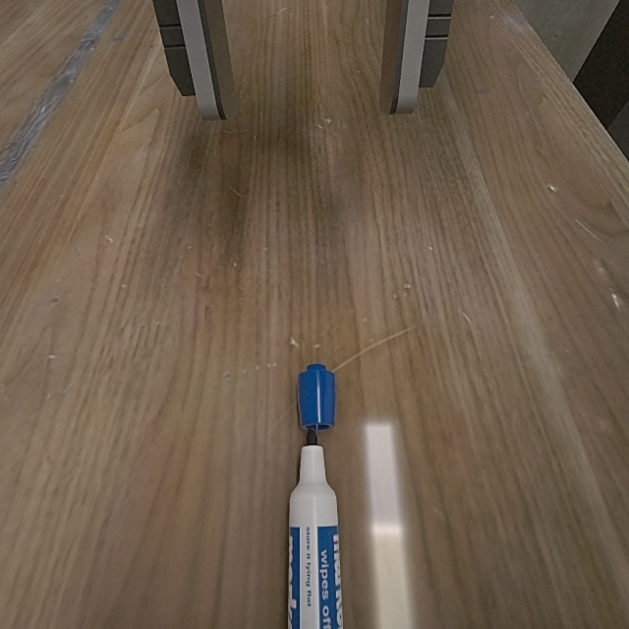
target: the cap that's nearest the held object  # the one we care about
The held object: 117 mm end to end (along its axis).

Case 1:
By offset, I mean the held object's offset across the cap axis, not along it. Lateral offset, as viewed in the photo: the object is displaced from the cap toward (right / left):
Left

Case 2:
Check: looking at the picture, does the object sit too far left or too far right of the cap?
Too far left
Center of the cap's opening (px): x=317, y=427
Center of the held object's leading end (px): x=310, y=426
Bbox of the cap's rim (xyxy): [306, 424, 329, 429]
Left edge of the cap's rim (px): x=305, y=427
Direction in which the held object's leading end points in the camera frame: [-0.02, -0.87, 0.50]
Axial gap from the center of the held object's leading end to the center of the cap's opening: 0.8 mm
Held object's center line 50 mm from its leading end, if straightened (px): x=313, y=571
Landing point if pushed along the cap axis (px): x=310, y=424
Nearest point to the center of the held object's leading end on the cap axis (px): x=317, y=428
